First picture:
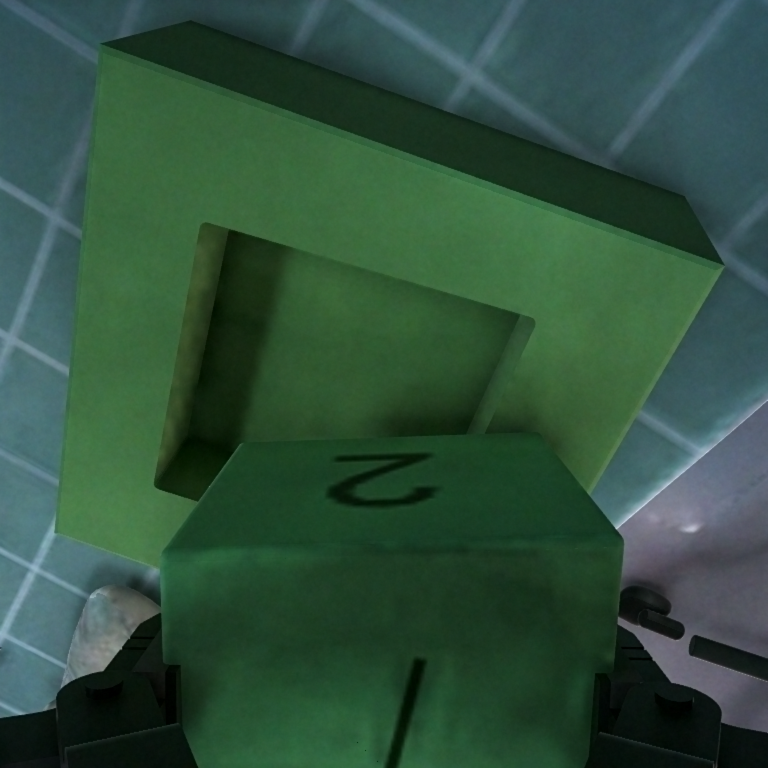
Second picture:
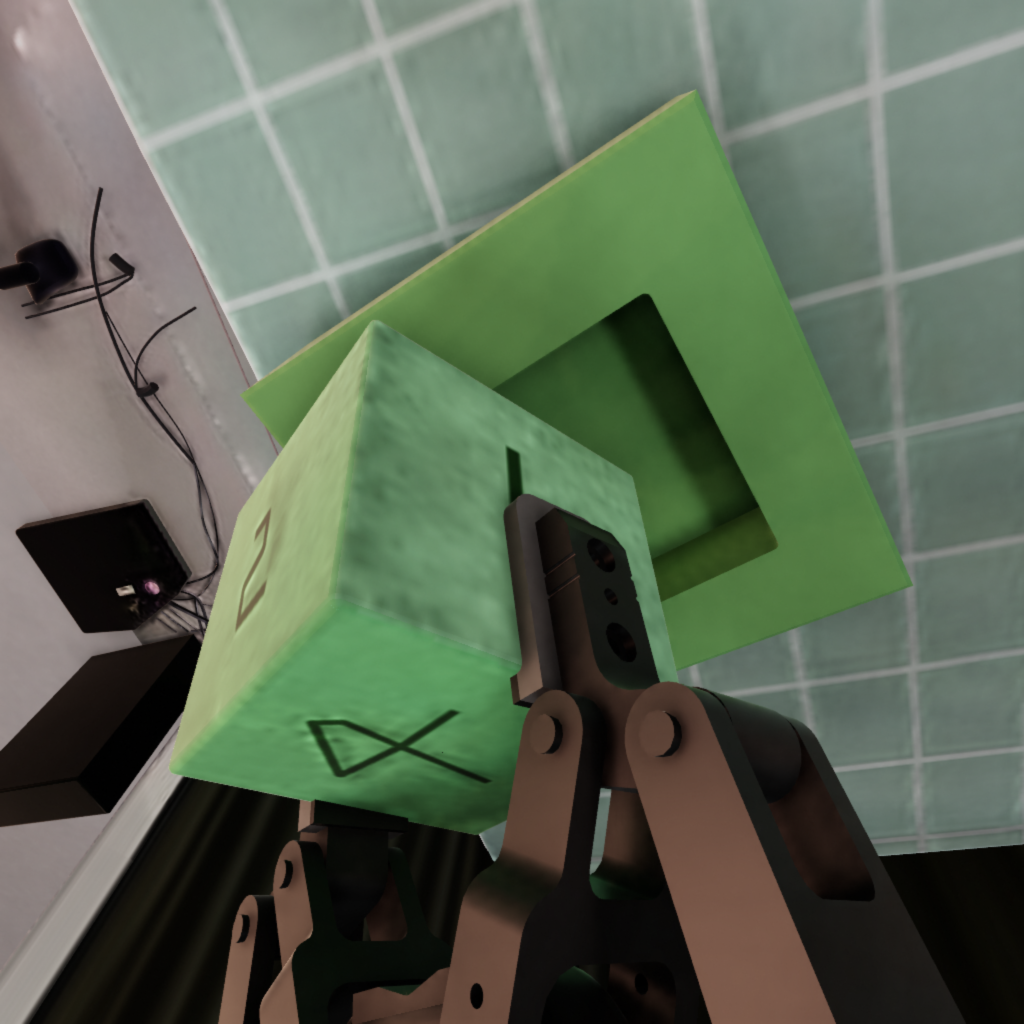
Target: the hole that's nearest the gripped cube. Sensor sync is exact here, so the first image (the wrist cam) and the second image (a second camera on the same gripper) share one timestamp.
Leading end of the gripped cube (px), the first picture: (386, 584)
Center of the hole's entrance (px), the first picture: (323, 413)
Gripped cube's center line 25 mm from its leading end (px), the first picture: (386, 638)
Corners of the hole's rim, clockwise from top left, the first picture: (203, 203), (537, 321), (417, 578), (153, 486)
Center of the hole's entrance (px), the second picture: (591, 499)
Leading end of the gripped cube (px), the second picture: (435, 494)
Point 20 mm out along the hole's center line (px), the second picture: (589, 538)
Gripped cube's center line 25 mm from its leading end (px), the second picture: (432, 580)
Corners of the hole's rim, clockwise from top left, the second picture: (393, 438), (648, 291), (785, 557), (548, 652)
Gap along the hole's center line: 18.3 mm
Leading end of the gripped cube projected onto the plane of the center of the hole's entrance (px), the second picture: (450, 462)
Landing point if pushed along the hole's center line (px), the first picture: (398, 532)

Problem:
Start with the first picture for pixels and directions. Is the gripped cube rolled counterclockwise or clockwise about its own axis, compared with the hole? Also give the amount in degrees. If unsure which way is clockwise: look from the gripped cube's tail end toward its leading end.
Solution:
17.5° counterclockwise

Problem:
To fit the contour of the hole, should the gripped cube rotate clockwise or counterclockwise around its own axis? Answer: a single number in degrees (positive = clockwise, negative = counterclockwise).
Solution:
+17.5

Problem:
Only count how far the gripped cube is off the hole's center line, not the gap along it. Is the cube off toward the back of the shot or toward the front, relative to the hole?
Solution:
Toward the back

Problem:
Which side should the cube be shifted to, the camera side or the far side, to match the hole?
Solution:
The camera side, 28.1 mm.

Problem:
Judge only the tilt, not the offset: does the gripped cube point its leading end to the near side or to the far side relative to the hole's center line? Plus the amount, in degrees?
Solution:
21.6° to the far side

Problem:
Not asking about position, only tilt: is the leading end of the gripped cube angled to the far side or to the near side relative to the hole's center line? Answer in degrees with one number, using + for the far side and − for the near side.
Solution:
+21.6
